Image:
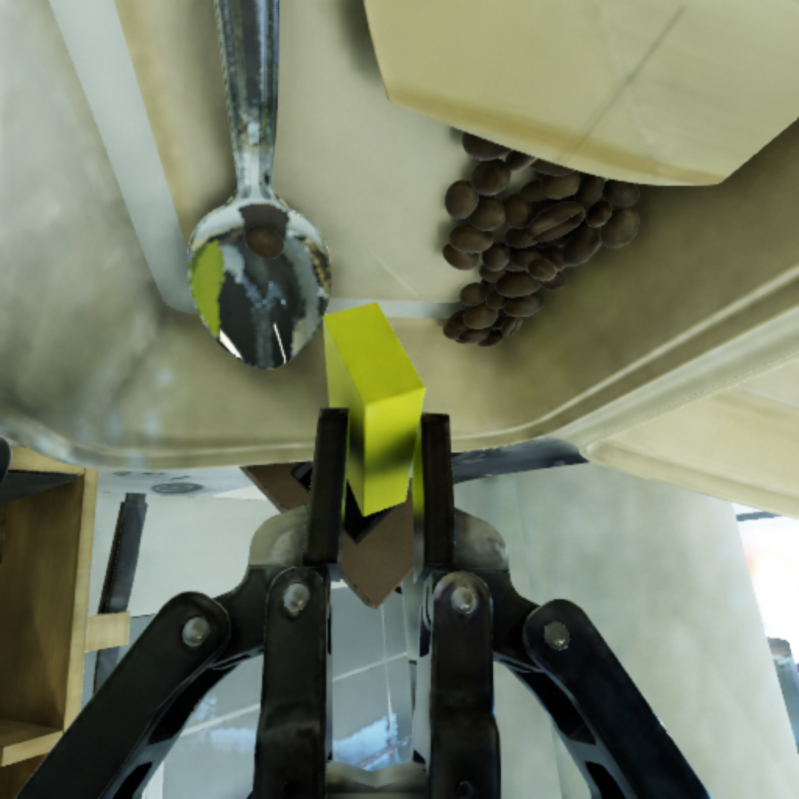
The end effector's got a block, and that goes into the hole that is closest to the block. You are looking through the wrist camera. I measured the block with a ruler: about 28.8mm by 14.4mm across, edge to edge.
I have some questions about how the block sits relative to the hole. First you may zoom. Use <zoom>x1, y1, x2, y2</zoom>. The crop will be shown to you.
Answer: <zoom>230, 330, 500, 600</zoom>
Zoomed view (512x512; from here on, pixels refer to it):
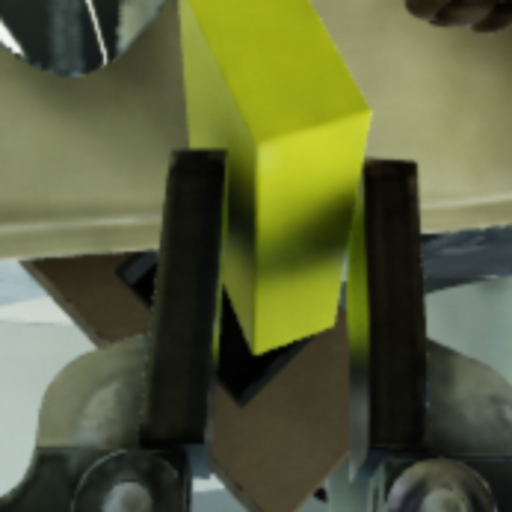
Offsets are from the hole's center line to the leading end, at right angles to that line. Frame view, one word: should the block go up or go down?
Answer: down
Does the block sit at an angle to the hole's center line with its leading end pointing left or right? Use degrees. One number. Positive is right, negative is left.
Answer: +6.7
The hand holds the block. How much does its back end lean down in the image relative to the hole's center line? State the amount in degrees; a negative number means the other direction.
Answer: -16.9
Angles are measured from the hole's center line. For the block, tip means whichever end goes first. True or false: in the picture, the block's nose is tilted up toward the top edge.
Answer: False
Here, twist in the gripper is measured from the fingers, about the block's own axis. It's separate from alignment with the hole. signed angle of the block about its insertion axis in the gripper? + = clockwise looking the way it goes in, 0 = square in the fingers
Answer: -23.1°
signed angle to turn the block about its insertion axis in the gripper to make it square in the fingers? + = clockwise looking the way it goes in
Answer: +23.1°
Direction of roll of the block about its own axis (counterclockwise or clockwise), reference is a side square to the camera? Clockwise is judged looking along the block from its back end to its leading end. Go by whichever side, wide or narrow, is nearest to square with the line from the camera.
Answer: Counterclockwise
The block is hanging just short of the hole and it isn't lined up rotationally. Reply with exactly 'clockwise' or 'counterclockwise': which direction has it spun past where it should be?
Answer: clockwise
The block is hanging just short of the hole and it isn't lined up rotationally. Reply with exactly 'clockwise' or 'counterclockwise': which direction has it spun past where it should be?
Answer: clockwise
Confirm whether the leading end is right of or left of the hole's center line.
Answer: Right
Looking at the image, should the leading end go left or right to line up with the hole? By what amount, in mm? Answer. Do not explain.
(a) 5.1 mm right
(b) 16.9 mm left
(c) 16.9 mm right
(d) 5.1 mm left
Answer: d
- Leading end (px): [262, 268]
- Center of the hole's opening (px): [216, 303]
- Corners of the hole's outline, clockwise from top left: [121, 274], [193, 210], [308, 331], [239, 400]
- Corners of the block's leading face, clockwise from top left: [193, 212], [270, 187], [335, 327], [252, 357]
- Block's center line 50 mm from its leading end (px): [269, 82]
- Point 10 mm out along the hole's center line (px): [221, 294]
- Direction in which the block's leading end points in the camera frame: [-0.07, 0.58, 0.81]
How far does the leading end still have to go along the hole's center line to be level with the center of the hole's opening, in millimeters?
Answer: Unclear when looking along the axis: probably 15 to 36 mm. A look from the side would help.
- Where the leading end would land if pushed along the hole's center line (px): [242, 296]
